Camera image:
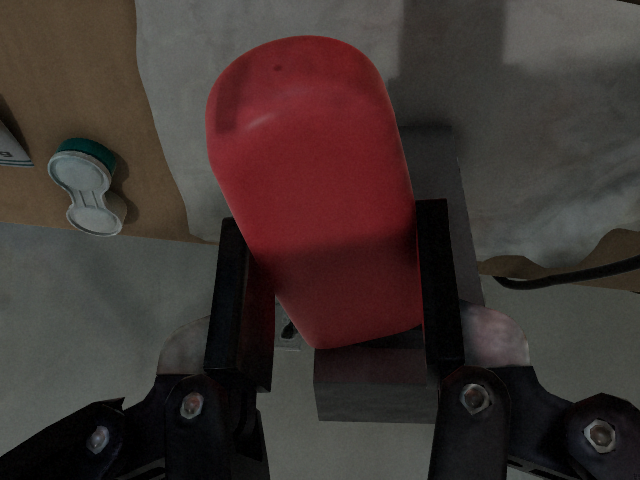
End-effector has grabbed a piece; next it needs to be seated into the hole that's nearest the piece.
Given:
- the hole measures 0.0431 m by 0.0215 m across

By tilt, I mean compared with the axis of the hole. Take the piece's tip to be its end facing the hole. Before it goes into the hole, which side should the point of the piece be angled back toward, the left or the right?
It should be angled back toward the left.

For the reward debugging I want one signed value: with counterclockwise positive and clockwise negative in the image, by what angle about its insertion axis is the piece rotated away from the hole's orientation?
11°

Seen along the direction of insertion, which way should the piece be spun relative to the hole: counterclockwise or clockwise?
It should be spun clockwise.

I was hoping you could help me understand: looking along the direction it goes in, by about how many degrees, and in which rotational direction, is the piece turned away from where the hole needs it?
11° counterclockwise

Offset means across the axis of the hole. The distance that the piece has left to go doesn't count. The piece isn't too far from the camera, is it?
No, it isn't.

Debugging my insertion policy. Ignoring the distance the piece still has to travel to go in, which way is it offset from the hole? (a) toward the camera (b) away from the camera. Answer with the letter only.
a

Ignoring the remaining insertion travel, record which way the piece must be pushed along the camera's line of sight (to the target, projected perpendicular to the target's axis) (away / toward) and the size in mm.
Away, 3.2 mm

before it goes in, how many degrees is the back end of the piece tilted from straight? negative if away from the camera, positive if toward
+8°

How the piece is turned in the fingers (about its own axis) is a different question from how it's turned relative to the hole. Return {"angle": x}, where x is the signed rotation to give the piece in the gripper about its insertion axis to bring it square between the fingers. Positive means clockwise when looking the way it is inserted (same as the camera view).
{"angle": 11}

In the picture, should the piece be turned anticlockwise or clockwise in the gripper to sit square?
clockwise

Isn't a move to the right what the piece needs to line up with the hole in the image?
Yes
